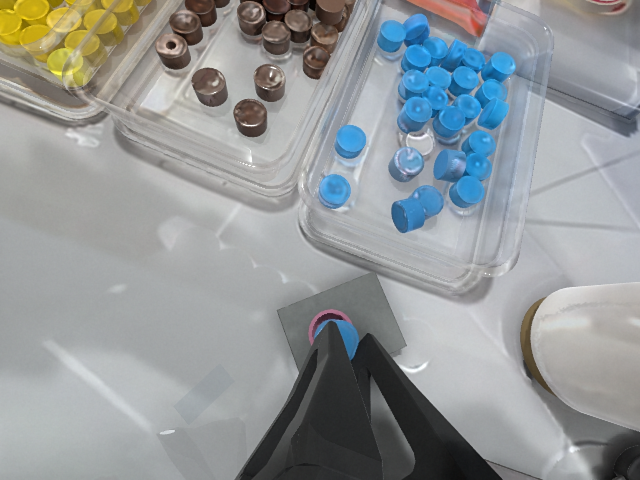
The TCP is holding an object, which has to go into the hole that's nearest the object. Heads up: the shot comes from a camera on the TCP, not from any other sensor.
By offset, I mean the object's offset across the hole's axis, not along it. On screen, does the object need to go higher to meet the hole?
Yes
